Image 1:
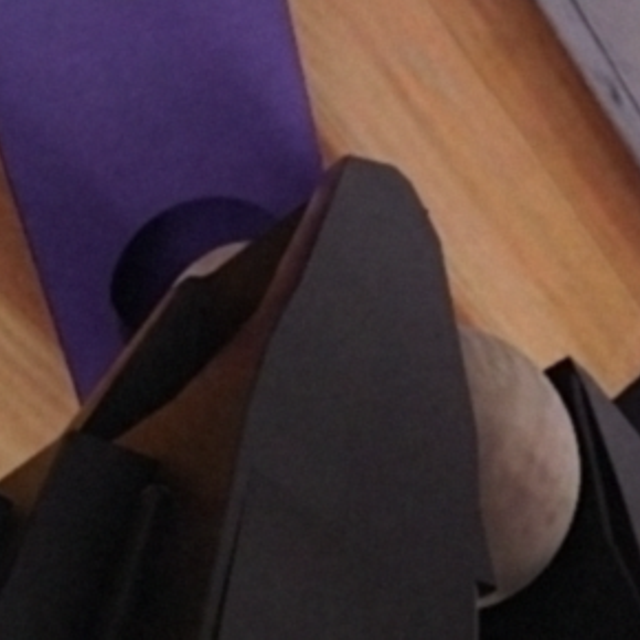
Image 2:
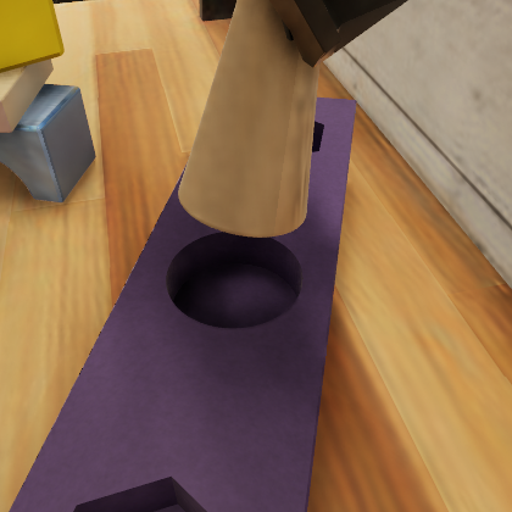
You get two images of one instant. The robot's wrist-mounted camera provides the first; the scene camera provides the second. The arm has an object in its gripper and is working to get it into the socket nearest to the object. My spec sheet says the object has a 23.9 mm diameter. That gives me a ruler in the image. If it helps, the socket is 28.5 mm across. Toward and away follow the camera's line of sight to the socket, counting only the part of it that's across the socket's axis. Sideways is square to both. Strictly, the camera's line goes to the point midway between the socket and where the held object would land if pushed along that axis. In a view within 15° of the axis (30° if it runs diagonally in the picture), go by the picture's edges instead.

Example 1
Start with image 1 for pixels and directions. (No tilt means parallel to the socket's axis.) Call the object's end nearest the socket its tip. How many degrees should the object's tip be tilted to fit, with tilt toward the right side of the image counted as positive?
10°

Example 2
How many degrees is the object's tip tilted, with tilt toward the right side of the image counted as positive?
-10°

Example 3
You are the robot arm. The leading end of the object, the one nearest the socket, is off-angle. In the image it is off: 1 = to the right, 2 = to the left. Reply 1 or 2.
2

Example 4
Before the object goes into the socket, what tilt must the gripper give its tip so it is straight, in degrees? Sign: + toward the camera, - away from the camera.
+10°

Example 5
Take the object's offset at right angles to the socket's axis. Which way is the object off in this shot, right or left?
It's off to the right.

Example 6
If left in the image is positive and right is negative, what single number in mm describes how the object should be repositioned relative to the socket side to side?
+2 mm

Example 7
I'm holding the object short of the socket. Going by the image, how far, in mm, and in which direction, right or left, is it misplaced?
2 mm, right
